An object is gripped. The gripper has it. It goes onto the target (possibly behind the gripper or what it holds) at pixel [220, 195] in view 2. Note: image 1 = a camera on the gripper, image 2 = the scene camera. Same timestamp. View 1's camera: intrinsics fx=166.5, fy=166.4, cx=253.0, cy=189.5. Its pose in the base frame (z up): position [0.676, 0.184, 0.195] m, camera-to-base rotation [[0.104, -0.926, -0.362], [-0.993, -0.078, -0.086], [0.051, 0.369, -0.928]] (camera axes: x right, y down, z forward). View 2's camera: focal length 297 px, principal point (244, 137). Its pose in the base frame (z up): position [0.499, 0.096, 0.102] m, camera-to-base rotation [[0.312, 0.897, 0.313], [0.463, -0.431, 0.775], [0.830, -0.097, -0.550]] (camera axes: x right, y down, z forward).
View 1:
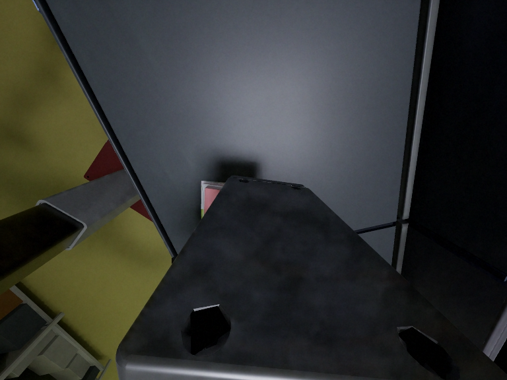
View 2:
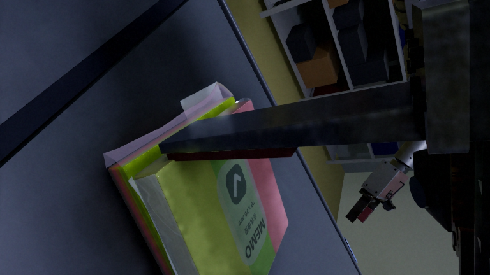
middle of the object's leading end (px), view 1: (237, 218)
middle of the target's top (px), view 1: (232, 216)
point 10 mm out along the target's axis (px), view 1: (231, 221)
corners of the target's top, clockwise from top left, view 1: (200, 185), (267, 190), (259, 243), (201, 241)
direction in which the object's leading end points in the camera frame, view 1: [0.05, -0.35, 0.94]
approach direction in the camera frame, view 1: [-0.05, -0.37, 0.93]
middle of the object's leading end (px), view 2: (225, 208)
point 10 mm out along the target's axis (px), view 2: (237, 195)
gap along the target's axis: 7 mm
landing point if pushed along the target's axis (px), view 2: (214, 208)
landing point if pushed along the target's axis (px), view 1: (237, 215)

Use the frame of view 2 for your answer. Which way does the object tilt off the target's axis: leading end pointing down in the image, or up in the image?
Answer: down

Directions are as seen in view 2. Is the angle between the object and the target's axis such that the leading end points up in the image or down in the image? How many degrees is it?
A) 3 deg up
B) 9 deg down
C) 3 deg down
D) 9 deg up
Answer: C

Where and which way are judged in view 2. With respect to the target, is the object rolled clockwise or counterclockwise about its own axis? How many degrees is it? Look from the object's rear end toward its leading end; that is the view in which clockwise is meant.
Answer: 2 deg clockwise

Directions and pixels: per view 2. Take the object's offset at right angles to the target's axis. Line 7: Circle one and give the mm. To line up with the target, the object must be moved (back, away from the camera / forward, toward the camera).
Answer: Back, away from the camera, 4 mm

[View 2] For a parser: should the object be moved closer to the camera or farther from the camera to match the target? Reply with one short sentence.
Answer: It should be moved farther from the camera.

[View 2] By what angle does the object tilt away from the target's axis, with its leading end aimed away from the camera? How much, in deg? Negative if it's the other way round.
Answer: -5

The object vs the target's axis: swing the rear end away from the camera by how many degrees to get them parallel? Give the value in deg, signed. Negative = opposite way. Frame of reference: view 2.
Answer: -5

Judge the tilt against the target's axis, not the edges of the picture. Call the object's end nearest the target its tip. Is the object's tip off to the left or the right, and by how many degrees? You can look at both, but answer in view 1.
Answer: The right, 6°

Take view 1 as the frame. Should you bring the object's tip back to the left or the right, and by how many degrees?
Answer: The left, 6°
